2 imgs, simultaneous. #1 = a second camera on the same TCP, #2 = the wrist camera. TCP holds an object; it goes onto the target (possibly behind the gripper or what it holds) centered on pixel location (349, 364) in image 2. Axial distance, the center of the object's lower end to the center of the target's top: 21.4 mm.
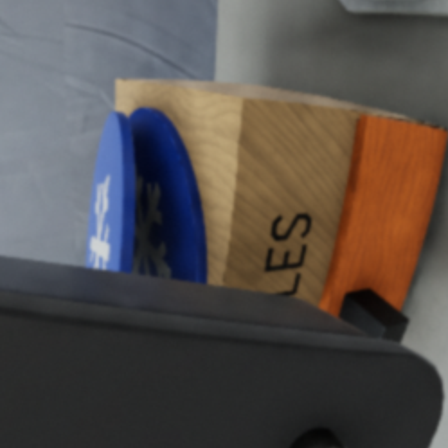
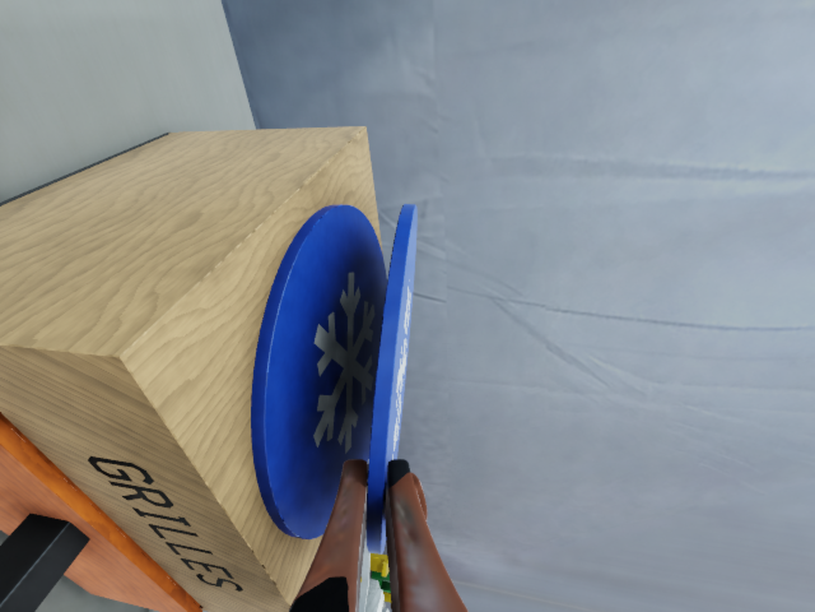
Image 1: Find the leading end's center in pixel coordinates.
(107, 247)
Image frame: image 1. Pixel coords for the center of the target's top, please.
(143, 240)
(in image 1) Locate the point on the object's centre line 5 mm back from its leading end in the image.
(98, 247)
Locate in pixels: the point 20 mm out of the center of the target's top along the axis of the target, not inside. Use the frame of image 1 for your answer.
(109, 244)
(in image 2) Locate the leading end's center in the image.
(392, 367)
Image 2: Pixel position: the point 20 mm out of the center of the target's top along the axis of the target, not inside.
(390, 367)
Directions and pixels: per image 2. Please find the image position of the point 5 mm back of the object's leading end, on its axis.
(402, 368)
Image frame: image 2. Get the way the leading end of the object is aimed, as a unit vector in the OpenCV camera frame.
[-1.00, -0.09, 0.04]
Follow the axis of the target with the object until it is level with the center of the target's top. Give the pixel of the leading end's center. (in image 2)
(348, 363)
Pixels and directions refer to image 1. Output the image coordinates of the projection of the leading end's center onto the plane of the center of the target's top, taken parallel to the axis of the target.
(143, 243)
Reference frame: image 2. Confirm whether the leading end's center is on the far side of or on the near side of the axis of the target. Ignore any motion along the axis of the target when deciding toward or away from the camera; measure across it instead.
Near side
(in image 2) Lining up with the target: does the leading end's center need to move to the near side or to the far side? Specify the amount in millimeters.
Far side, 1.9 mm
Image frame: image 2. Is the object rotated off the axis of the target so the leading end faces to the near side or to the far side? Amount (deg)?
Near side, 10 degrees
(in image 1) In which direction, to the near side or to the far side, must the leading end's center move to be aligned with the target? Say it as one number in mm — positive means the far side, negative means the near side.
0.4
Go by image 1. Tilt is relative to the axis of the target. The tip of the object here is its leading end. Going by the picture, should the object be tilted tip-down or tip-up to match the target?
tip-up
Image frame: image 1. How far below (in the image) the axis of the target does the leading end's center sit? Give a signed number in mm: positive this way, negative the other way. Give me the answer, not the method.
1.8
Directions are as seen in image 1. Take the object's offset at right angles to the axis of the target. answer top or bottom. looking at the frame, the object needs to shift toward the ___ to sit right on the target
top
